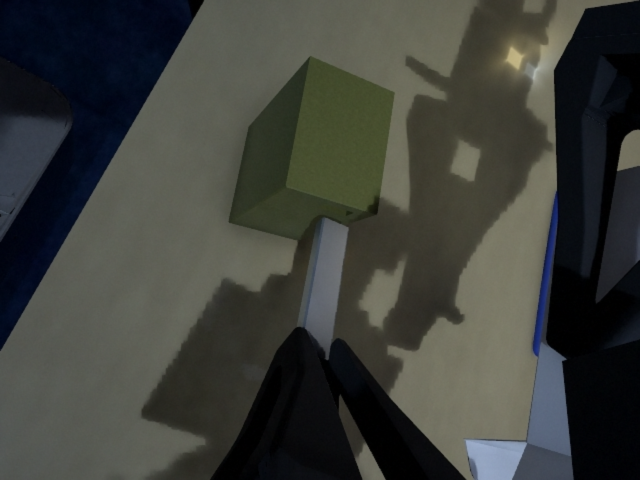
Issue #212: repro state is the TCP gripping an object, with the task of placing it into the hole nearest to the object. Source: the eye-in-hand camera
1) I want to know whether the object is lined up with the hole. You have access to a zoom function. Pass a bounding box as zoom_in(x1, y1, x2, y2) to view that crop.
zoom_in(230, 170, 400, 340)
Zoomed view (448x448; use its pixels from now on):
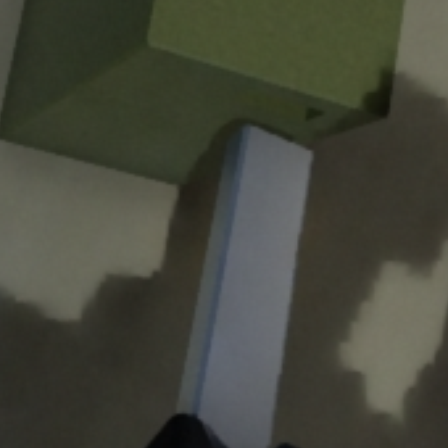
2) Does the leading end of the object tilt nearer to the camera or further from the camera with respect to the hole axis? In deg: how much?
19° further
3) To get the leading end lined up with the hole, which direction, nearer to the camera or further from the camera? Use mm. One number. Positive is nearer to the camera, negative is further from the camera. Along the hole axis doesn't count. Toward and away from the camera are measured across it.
-0.3
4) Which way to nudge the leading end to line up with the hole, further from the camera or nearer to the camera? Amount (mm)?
0.3 mm further
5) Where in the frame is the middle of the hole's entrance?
(279, 105)
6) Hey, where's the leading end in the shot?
(271, 146)
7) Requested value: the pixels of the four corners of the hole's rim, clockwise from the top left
(229, 99), (251, 89), (328, 112), (305, 121)
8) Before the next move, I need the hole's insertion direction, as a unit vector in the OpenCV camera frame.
[0.16, -0.96, 0.22]
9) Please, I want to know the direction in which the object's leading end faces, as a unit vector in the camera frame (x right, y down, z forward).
[0.15, -0.84, 0.52]
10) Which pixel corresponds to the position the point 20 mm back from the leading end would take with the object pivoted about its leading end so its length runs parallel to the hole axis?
(249, 279)
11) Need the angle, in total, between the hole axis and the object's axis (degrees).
19
